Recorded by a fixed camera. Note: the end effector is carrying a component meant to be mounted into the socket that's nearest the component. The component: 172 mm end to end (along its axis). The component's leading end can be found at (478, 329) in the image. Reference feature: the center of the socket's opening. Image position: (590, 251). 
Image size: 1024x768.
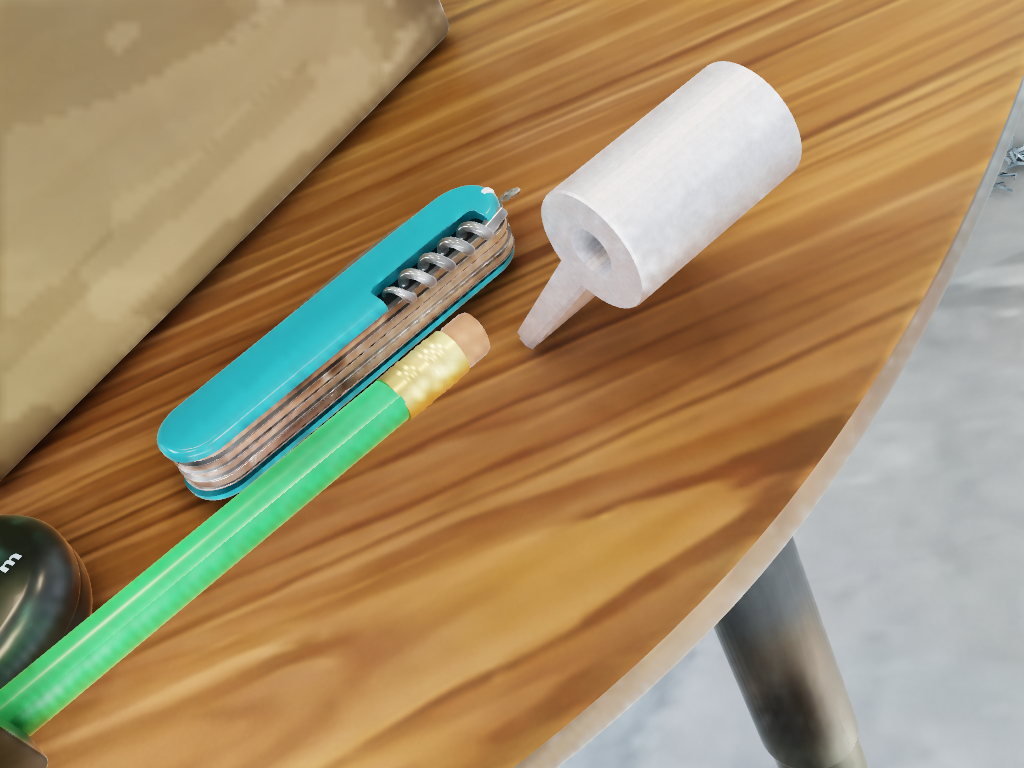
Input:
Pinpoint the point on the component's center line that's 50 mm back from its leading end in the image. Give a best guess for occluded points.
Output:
(247, 522)
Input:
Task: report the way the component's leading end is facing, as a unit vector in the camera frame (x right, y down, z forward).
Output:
[0.72, -0.62, 0.32]
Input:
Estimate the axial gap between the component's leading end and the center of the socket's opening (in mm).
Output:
27 mm
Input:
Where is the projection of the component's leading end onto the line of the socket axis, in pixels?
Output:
(481, 342)
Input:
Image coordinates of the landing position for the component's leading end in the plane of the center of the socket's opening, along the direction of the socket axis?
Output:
(589, 238)
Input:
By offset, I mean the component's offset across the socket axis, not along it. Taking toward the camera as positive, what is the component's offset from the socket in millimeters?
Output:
3 mm
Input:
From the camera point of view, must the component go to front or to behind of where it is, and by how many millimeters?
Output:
To behind, 3 mm
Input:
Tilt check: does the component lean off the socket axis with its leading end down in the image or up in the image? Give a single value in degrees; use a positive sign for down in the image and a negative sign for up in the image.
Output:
0
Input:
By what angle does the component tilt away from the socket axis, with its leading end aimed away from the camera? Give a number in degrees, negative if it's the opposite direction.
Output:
-1
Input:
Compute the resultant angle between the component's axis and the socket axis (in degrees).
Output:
1 degree
